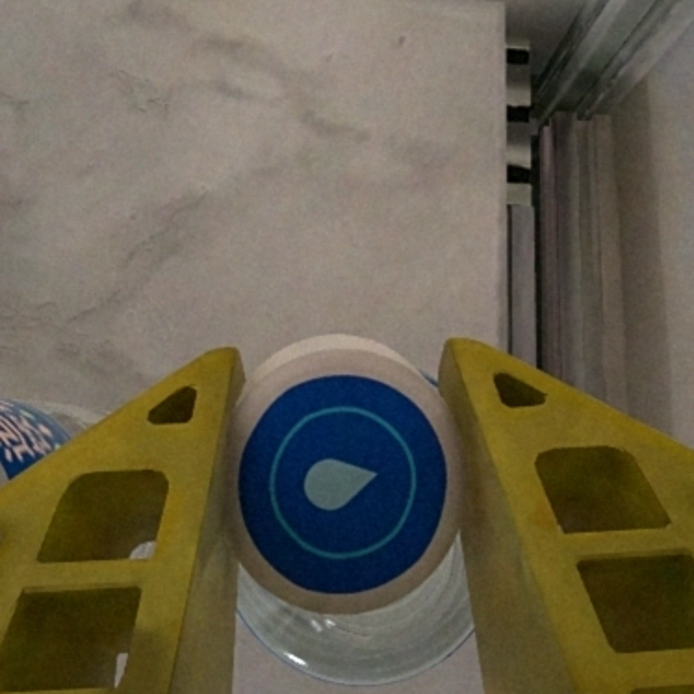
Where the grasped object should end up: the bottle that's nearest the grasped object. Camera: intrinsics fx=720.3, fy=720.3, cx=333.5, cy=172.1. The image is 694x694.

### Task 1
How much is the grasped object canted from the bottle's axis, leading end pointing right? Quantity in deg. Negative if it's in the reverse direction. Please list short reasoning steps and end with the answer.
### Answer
Leading end at x=336, y=449
10 mm back along its center line: x=340, y=469
If it were straight, that would be at x=337, y=451
The difference has a component of 2.9 px right
At about 8.06 px/mm, that's 2.9 / 8.06 = 0.4 mm
Its back end leans asin(0.4 / 10) = 2° that way, so its leading end points left
=> -2
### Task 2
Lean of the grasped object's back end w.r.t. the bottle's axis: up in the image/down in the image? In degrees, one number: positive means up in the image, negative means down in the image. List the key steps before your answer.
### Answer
Leading end at x=336, y=449
10 mm back along its center line: x=340, y=469
If it were straight, that would be at x=337, y=451
The difference has a component of 18.2 px down in the image
At about 8.67 px/mm, that's 18.2 / 8.67 = 2.1 mm
Its back end leans asin(2.1 / 10) = 12° that way, so its leading end points up in the image
=> -12
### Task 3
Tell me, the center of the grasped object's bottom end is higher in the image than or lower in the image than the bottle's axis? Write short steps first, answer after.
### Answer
Leading end at x=336, y=449, bottle at x=374, y=544
Gap along the axis ≈ 9.3 mm
Pushed straight on, it lands at x=335, y=447
Its miss has a component of 96.8 px up in the image
Scale that way ≈ 7.45 px/mm
Offset = 96.8 / 7.45 = 13.0 mm
=> higher
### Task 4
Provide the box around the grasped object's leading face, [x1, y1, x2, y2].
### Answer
[223, 334, 447, 568]
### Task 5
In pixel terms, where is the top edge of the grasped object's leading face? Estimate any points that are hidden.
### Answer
x=337, y=334
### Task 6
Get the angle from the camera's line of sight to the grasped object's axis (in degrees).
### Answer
14
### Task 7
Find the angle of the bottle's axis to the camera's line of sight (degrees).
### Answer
8
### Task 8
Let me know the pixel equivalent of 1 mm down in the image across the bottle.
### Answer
7.8
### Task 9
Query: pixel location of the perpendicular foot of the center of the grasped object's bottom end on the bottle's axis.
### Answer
x=379, y=554
